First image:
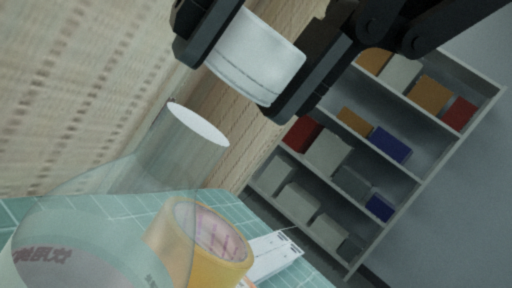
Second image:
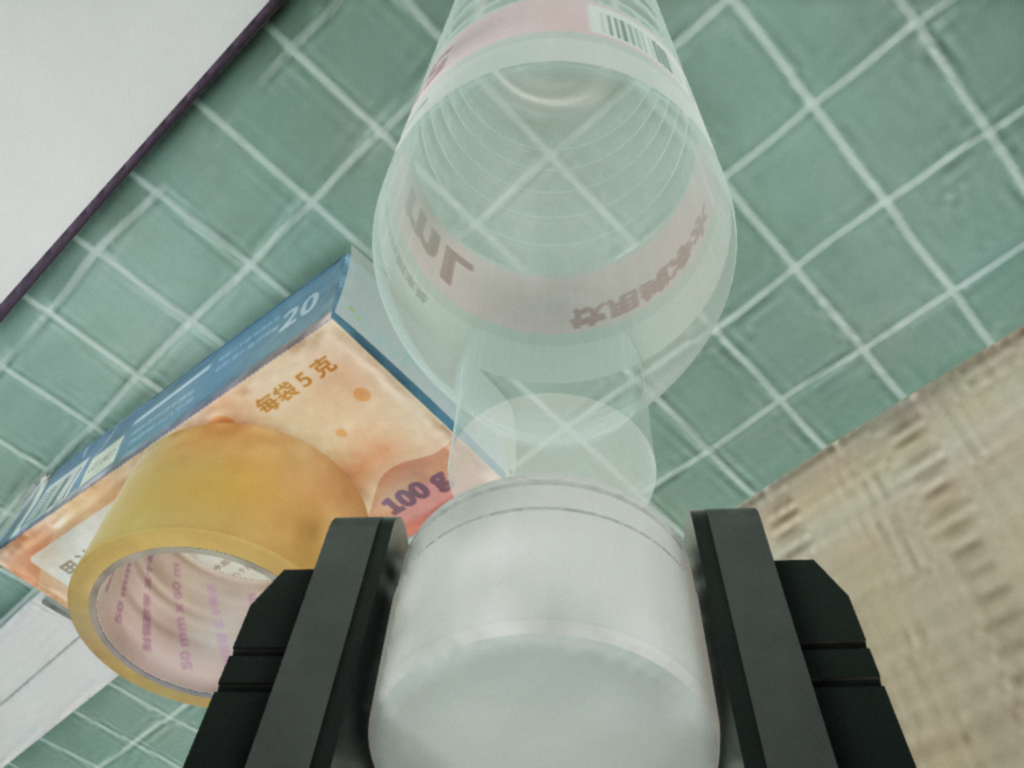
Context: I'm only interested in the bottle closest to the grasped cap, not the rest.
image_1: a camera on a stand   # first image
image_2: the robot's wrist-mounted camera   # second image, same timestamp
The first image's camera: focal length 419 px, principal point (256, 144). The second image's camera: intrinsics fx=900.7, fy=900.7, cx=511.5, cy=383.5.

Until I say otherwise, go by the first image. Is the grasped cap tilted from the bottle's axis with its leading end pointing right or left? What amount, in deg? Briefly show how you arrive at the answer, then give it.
Leading end at (233, 79)
20 mm back along its center line: (269, 30)
If it were straight, that would be at (267, 29)
The difference has a component of 1.8 px right
At about 3.06 px/mm, that's 1.8 / 3.06 = 0.6 mm
Its tail end leans asin(0.6 / 20) = 2° that way, so its leading end points left
So: left, 2°

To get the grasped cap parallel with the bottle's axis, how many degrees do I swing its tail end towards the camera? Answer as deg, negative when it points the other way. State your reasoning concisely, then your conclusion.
If it were straight, the grasped cap would be seen about 86° from end-on
It's seen about 81° from end-on
Its tail end leans 86 - 81 = 5° towards the camera, so its leading end points away from the camera
So: -5

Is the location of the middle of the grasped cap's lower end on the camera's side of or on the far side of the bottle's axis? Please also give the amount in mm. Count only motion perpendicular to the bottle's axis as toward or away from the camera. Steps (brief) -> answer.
The first image: leading end at (233, 79), bottle at (199, 124)
The second image: leading end at (546, 589), bottle at (551, 477)
Let g be the gap along the axis, d the offset away from the first image's camera, and s the offset to the right in the first image
s ≈ 0.9 mm
In the first image it looks 19.1 mm out along the axis: 0.98 g + 0.21 d = 19.1
In the second image it looks 11.9 mm out along the axis: 0.66 g + 0.72 d - 0.23 s = 11.9
Solving: g = 19.8 mm, d = -1.3 mm
So: camera's side, 1.3 mm

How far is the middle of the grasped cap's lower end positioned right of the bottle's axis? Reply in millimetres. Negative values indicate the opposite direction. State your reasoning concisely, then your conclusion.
Leading end at (233, 79), bottle at (199, 124)
Gap along the axis ≈ 19.9 mm
Pushed straight on, it lands at (200, 126)
Its miss has a component of 2.7 px right
Scale that way ≈ 2.89 px/mm
Offset = 2.7 / 2.89 = 0.9 mm
So: 0.9
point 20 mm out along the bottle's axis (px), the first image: (231, 77)
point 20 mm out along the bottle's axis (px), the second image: (550, 601)
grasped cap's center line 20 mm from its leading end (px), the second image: (543, 752)
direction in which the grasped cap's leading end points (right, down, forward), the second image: [0.05, -0.51, 0.86]
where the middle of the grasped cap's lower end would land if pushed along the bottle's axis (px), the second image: (547, 467)
